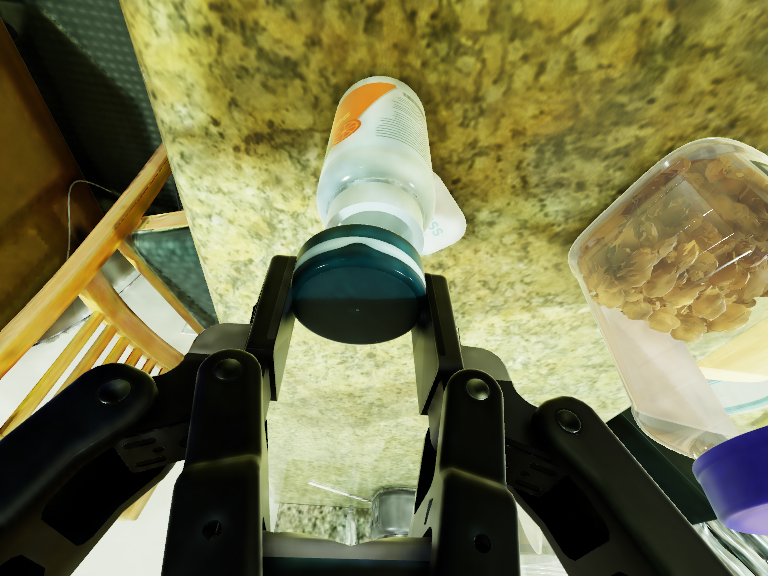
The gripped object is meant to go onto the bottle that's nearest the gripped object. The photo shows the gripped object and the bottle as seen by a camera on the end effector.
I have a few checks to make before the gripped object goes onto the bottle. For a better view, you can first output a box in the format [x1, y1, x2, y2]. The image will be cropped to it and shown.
[170, 70, 450, 350]
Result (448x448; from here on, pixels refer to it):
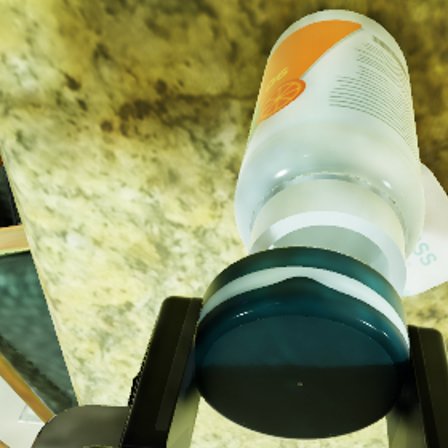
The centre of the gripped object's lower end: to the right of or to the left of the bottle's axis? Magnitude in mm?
4 mm left
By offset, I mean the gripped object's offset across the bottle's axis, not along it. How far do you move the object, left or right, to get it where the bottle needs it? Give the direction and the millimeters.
4 mm right
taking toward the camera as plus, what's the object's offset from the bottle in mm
+9 mm
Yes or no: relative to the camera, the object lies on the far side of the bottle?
No
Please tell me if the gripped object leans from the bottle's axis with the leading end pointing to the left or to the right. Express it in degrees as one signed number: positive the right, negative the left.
-1
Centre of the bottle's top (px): (326, 278)
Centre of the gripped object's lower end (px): (304, 325)
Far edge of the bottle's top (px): (320, 333)
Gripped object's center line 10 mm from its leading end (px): (301, 364)
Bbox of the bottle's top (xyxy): [246, 212, 405, 333]
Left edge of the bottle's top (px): (244, 271)
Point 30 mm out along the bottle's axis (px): (318, 376)
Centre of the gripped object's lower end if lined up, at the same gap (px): (320, 358)
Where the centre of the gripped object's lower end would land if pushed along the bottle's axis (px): (312, 246)
